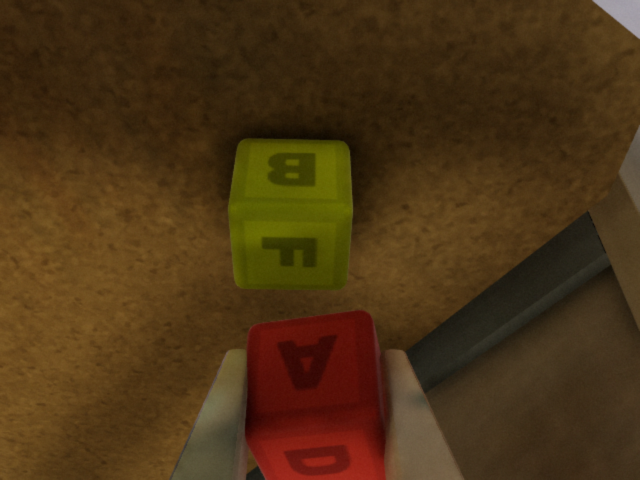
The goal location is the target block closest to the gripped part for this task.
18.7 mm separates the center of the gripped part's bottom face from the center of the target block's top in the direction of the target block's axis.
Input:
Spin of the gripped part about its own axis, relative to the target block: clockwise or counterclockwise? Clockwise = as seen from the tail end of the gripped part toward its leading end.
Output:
counterclockwise
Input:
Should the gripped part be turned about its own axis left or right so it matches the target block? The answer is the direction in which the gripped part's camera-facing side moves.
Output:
right
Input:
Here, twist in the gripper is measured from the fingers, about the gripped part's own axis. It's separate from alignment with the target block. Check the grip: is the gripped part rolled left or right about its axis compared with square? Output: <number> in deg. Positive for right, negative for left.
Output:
-12
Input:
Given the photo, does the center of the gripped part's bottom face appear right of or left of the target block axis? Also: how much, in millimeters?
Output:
9.0 mm right
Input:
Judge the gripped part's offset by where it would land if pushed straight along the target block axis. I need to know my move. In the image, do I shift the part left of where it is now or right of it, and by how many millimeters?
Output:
Left of it, 9.0 mm
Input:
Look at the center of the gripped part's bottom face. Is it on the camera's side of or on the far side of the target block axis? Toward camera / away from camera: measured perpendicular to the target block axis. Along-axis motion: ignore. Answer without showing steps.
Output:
far side
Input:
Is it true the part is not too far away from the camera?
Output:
No
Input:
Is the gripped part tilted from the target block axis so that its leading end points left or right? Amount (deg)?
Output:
0°
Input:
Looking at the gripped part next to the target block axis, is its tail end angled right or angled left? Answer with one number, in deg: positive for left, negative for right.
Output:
0
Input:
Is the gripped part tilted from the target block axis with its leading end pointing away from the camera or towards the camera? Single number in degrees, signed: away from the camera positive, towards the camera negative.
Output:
0
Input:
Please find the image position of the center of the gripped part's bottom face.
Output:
[319, 349]
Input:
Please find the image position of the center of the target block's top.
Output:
[290, 254]
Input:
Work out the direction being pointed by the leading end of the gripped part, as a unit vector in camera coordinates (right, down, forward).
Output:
[-0.01, -0.69, 0.72]
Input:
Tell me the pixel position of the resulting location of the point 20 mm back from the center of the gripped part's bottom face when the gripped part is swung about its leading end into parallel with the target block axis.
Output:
[319, 410]
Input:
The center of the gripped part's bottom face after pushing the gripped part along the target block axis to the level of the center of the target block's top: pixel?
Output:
[319, 299]
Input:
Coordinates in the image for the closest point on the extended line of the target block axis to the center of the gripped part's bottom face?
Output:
[288, 304]
